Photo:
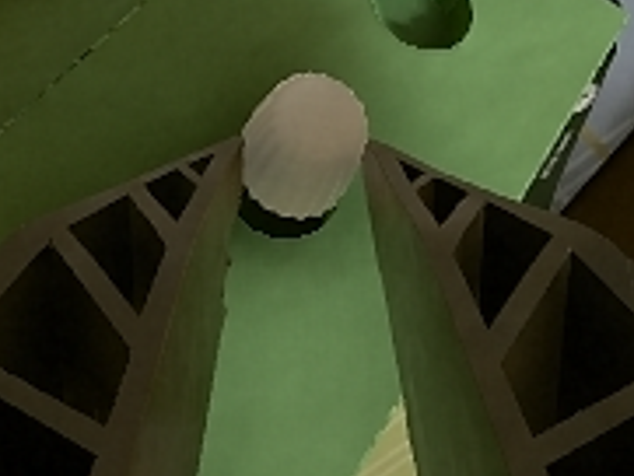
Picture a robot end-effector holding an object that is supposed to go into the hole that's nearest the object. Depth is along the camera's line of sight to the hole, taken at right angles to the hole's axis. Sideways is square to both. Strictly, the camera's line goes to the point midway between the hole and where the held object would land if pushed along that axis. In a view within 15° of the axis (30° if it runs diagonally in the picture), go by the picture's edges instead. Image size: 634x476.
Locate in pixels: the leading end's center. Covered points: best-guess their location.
(293, 160)
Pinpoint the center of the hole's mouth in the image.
(281, 175)
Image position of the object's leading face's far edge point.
(320, 116)
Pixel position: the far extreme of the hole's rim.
(310, 128)
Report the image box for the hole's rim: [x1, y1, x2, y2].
[220, 118, 341, 238]
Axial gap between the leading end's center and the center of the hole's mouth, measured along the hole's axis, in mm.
9.5 mm
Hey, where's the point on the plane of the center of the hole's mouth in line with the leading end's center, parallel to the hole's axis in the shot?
(277, 186)
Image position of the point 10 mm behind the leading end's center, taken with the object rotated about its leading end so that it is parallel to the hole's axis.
(312, 129)
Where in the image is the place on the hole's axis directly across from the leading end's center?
(297, 149)
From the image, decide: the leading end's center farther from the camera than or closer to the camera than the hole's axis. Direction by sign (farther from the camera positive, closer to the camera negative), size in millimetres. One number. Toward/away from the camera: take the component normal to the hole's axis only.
-1.7
